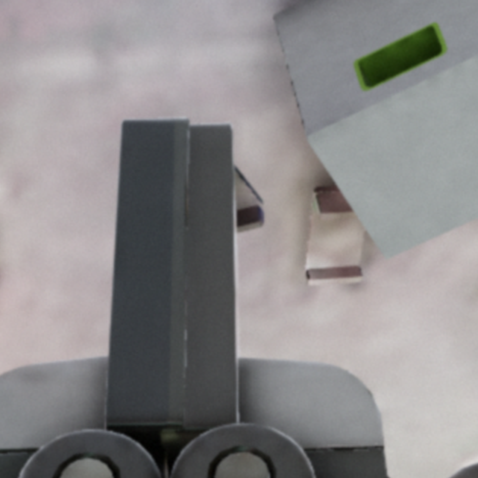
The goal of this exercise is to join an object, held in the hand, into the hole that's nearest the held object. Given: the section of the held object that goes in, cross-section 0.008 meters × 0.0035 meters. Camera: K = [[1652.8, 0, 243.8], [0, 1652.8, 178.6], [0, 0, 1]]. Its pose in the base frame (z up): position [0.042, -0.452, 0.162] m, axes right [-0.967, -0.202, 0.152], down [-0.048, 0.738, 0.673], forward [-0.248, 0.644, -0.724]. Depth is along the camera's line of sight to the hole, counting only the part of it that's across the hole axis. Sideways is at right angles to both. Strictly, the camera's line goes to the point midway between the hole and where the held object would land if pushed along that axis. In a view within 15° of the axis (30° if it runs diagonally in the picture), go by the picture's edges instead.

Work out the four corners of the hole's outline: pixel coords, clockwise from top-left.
(357, 61), (433, 24), (443, 52), (366, 89)
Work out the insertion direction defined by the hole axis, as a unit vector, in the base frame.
[-0.62, 0.79, 0.00]
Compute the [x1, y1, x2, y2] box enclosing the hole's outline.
[357, 24, 443, 89]
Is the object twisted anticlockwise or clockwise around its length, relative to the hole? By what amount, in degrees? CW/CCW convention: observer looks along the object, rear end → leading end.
13° clockwise
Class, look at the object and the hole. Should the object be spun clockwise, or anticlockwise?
anticlockwise
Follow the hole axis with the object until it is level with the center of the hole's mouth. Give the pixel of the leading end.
(239, 231)
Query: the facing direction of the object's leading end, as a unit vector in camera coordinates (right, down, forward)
[0.41, 0.52, 0.75]
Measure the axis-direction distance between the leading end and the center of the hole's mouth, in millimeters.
1.8
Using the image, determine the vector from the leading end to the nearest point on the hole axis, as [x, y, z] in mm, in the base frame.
[-18.4, -14.5, -15.0]
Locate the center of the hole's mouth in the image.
(399, 56)
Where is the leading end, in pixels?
(231, 221)
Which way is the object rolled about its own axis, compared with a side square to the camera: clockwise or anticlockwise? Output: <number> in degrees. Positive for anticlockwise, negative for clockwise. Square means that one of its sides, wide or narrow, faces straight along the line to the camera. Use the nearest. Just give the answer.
-32
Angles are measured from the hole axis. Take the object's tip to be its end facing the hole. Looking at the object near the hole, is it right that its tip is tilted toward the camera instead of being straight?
No
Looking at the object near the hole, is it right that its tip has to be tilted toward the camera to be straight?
Yes
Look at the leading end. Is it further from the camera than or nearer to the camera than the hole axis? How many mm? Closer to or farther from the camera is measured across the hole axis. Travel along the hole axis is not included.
9.9 mm nearer
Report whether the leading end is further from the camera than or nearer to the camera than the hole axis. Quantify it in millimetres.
9.9 mm nearer
